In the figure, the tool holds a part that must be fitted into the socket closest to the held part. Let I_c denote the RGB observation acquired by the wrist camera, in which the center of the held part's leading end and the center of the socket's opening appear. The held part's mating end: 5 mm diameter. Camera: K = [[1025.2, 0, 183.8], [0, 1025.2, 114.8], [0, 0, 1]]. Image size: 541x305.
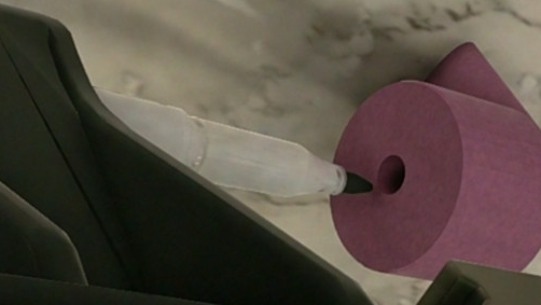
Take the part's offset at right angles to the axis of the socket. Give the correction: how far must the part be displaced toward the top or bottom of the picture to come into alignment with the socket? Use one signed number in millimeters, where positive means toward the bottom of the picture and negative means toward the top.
-2.6 mm
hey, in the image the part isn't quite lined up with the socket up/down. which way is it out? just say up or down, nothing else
down
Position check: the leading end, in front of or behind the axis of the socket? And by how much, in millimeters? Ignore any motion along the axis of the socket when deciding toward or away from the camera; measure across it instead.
3.2 mm behind
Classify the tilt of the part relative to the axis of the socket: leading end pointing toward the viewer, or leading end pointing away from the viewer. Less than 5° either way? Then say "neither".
neither
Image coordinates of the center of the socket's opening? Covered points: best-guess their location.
(391, 174)
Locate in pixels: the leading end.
(371, 187)
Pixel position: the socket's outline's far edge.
(377, 171)
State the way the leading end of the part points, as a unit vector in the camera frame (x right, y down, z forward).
[0.84, 0.20, 0.50]
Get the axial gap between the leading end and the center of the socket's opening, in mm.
0.5
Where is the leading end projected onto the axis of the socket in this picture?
(388, 174)
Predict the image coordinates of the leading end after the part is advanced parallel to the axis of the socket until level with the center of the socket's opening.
(373, 188)
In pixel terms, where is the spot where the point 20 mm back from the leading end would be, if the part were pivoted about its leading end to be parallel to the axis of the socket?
(268, 165)
